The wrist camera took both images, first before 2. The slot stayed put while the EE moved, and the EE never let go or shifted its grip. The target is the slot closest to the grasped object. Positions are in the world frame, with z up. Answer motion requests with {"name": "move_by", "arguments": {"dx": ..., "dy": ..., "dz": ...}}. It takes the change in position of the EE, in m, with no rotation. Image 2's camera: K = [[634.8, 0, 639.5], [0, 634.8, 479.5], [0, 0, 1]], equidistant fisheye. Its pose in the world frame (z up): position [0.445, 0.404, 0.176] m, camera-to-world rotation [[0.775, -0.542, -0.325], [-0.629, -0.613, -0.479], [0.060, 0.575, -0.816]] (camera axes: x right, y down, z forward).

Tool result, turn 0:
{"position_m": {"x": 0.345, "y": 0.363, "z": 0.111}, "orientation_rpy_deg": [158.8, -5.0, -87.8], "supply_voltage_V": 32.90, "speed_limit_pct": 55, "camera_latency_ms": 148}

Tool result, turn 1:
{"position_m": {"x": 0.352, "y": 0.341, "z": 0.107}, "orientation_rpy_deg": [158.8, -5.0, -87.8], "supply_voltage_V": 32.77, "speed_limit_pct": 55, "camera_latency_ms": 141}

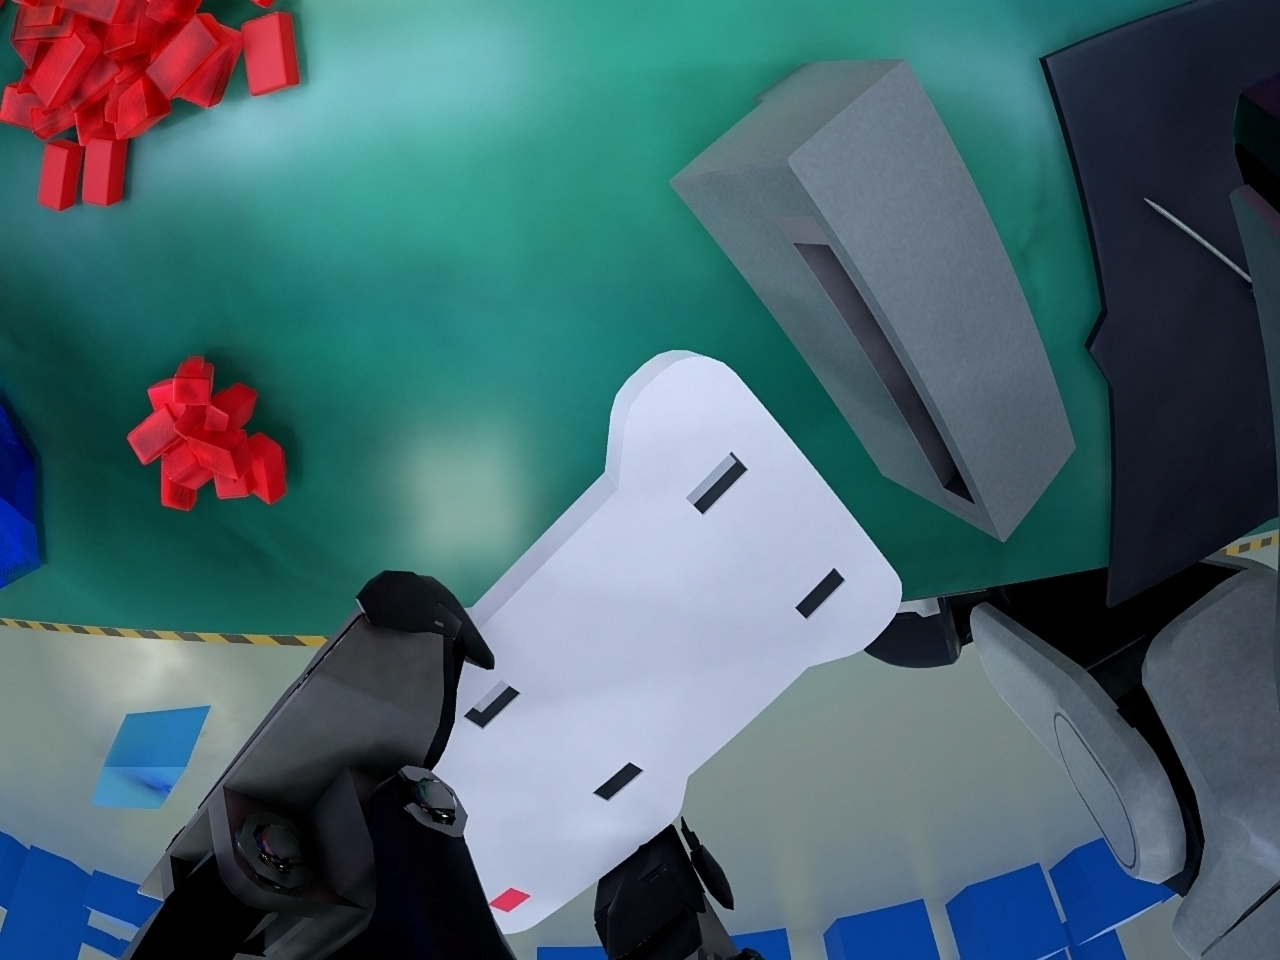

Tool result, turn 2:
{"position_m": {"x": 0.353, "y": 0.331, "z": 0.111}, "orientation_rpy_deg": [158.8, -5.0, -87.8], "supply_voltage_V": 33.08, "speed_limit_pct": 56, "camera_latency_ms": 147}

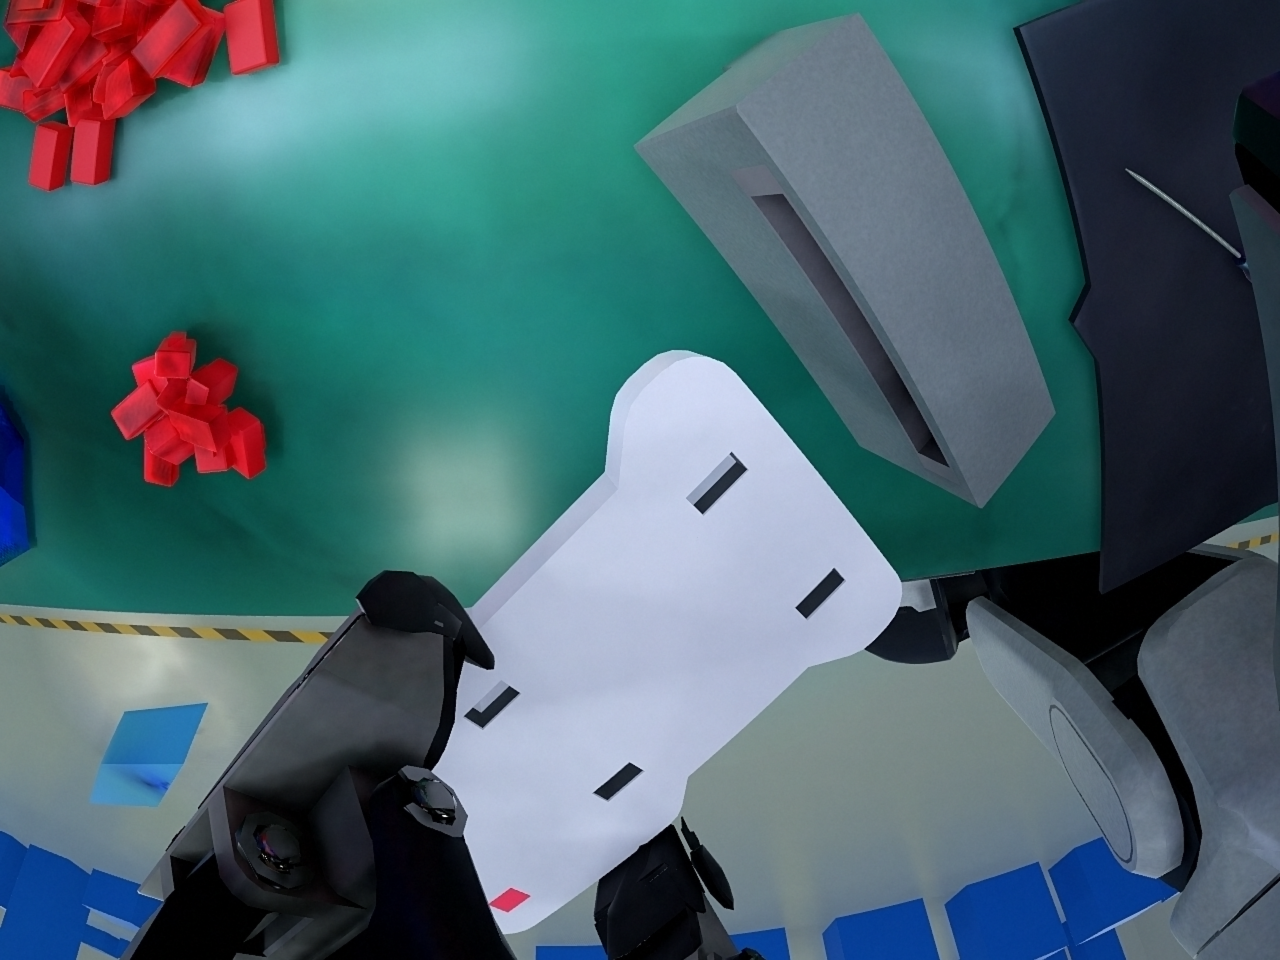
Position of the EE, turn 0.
{"x": 0.345, "y": 0.363, "z": 0.111}
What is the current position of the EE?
{"x": 0.353, "y": 0.331, "z": 0.111}
